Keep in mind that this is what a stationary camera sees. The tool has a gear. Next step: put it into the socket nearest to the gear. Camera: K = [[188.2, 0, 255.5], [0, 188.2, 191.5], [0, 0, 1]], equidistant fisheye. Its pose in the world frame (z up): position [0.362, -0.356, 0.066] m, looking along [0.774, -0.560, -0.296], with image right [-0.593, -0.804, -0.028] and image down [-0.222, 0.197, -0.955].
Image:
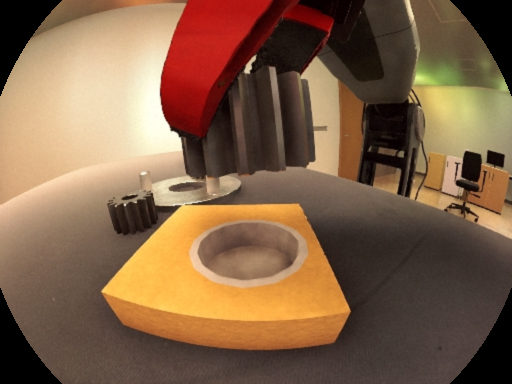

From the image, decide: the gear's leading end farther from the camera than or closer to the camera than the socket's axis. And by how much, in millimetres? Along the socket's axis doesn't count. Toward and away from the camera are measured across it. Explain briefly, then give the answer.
Bottom at (250, 164), socket at (248, 244)
Gap along the axis ≈ 35.7 mm
Pushed straight in, it lands at (254, 254)
Its miss has a component of 9.5 px closer to the camera
Scale that way ≈ 1.34 px/mm
Offset = 9.5 / 1.34 = 7.1 mm
Answer: Closer, 7.1 mm
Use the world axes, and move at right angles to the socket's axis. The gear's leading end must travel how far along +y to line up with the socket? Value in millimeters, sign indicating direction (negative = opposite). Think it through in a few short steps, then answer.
Move right ≈ -2.2 mm, along [-0.55, -0.83, 0.00]
Move farther from the camera ≈ 7.1 mm, along [0.83, -0.55, 0.00]
y: -2.2 × -0.83 + 7.1 × -0.55 = -2.1 mm
Answer: -2.1
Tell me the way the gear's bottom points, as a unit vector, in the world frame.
[-0.07, -0.04, -1.00]
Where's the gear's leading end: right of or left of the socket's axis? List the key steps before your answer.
Bottom at (250, 164), socket at (248, 244)
Gap along the axis ≈ 35.7 mm
Pushed straight in, it lands at (254, 254)
Its miss has a component of 5.2 px right
Scale that way ≈ 2.4 px/mm
Offset = 5.2 / 2.4 = 2.2 mm
Answer: Right
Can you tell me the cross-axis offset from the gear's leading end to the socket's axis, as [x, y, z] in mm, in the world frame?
[7.1, -2.1, 0.0]
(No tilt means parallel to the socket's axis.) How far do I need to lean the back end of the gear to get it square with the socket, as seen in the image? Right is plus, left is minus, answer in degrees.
4°
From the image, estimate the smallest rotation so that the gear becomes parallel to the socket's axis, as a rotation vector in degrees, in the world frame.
[2, -4, 0]
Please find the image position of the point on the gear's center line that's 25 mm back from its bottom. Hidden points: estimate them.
(242, 90)
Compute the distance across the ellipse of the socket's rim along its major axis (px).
101 px
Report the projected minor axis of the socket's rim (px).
57 px
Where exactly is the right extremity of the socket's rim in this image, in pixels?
(298, 241)
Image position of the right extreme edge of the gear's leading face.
(311, 158)
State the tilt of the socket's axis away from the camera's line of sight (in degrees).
57 degrees
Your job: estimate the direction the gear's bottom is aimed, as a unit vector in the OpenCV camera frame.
[0.10, 0.96, 0.26]
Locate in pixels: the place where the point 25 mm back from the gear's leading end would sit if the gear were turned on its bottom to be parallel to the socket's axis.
(248, 89)
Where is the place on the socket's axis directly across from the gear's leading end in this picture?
(244, 161)
